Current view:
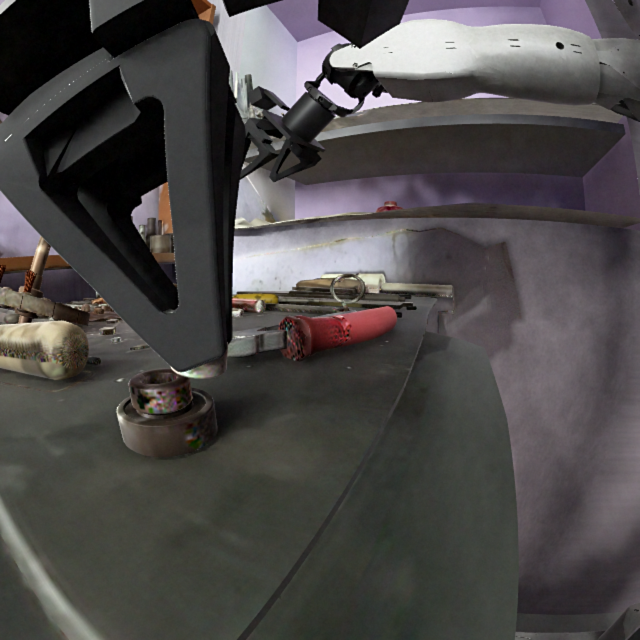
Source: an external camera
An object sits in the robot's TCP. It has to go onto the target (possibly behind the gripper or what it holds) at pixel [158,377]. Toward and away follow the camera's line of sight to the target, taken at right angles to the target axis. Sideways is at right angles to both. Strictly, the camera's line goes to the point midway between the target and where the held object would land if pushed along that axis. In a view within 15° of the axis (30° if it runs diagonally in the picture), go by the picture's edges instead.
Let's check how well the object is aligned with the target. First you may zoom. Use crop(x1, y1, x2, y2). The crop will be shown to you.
crop(100, 270, 320, 490)
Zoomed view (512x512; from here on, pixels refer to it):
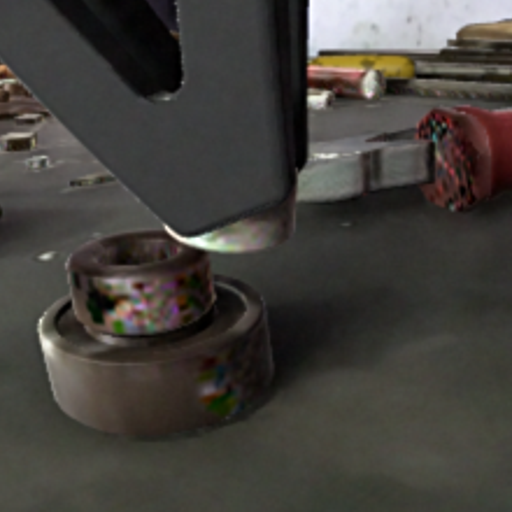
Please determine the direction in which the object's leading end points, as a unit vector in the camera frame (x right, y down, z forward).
[-0.14, 0.98, 0.15]
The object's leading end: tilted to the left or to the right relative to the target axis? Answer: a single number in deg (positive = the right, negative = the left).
-7
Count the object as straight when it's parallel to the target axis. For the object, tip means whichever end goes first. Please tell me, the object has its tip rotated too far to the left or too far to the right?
Too far to the left.
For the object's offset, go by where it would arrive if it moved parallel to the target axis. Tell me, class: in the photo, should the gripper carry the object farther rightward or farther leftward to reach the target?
It should carry it farther leftward.
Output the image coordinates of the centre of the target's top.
(137, 249)
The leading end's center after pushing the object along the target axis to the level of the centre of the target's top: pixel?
(231, 251)
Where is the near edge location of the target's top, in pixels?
(135, 274)
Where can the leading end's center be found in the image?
(229, 232)
